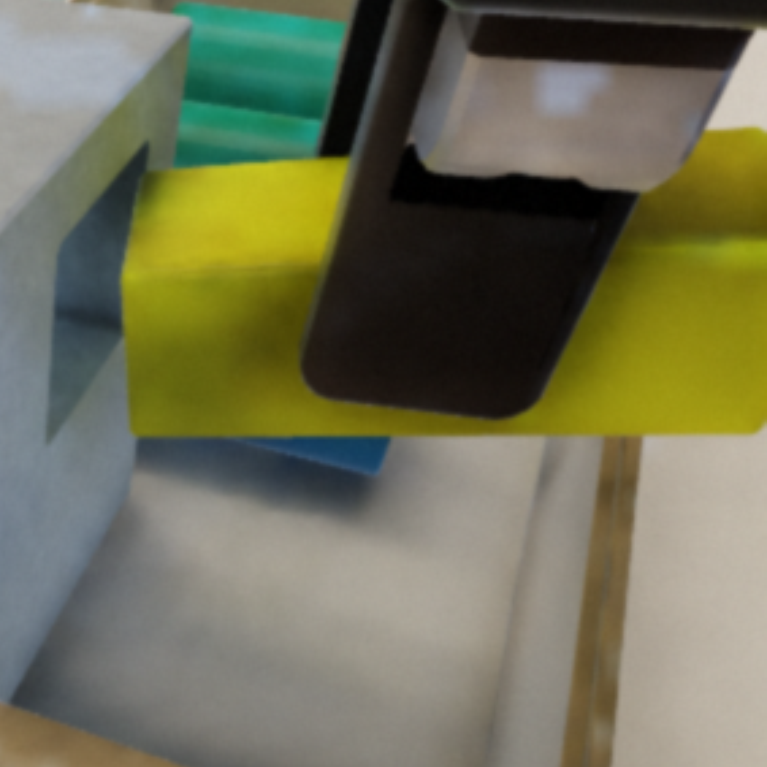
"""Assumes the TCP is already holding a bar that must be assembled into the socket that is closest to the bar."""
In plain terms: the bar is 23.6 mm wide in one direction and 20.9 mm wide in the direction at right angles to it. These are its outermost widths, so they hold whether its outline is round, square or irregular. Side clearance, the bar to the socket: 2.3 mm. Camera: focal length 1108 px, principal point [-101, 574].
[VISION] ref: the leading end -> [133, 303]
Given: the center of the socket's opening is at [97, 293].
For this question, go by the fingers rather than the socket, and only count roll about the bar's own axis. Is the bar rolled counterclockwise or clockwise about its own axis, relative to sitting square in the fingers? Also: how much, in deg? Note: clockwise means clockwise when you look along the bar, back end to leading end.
0°
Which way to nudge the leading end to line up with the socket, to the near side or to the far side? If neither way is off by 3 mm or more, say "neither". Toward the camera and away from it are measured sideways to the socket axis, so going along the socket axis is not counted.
neither
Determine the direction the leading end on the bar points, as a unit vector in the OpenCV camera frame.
[-0.95, -0.03, 0.30]
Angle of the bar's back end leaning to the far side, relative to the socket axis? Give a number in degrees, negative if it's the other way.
8
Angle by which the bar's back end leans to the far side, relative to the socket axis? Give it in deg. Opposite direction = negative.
8
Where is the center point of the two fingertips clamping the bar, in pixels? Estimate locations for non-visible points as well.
[404, 313]
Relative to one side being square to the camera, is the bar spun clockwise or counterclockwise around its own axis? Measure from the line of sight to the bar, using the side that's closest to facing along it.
Counterclockwise
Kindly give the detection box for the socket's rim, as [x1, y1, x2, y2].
[44, 135, 150, 451]
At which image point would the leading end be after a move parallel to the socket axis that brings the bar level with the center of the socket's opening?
[97, 295]
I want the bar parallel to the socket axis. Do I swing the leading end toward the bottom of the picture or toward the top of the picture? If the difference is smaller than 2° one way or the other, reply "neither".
Up
